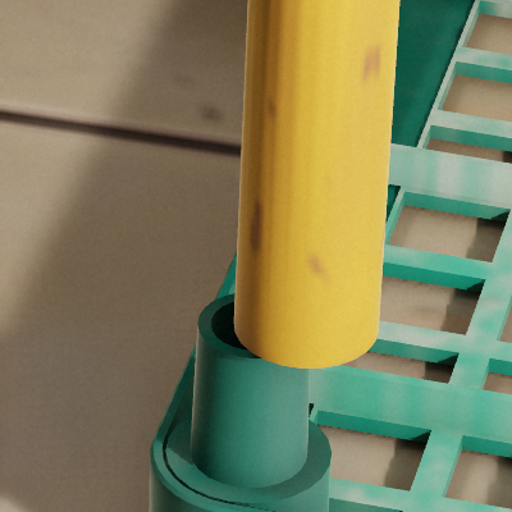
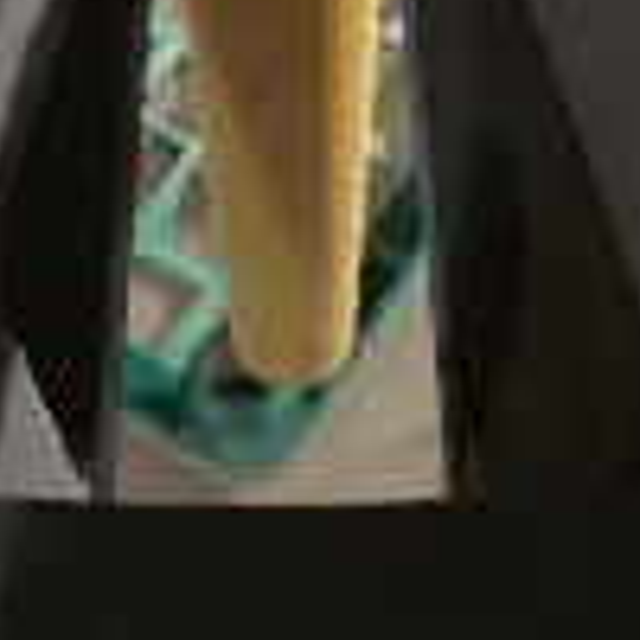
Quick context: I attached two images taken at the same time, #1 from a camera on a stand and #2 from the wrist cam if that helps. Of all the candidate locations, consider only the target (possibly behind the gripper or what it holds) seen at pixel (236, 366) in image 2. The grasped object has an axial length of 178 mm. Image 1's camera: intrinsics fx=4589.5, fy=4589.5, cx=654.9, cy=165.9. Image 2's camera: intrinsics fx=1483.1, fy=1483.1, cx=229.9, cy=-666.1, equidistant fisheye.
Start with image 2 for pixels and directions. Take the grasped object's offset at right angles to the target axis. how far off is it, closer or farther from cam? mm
farther, 4 mm

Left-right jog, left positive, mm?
9 mm

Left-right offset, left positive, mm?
-9 mm

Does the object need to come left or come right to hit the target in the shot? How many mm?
Left, 9 mm
